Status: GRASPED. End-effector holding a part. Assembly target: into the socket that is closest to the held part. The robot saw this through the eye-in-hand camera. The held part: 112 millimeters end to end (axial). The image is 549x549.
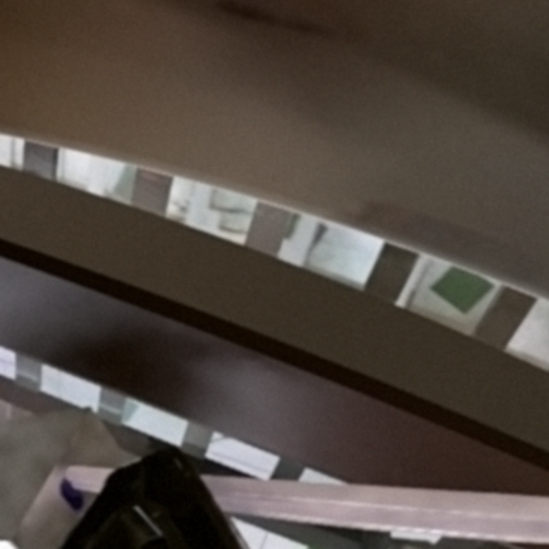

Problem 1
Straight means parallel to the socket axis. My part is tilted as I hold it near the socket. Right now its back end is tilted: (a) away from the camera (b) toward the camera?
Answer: b
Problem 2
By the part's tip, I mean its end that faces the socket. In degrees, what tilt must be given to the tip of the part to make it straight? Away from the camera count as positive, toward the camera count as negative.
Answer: -10°
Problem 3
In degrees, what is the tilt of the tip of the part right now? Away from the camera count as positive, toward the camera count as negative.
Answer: +10°
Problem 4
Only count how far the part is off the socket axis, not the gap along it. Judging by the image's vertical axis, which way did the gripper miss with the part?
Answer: Up
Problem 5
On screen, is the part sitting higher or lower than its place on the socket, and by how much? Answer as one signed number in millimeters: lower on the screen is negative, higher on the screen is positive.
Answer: +3.4 mm
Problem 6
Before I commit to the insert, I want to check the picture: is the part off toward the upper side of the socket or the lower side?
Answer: It's off toward the upper side in the picture.
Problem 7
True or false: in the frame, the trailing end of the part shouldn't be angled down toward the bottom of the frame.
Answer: True
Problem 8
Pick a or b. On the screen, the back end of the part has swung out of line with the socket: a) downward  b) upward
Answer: a
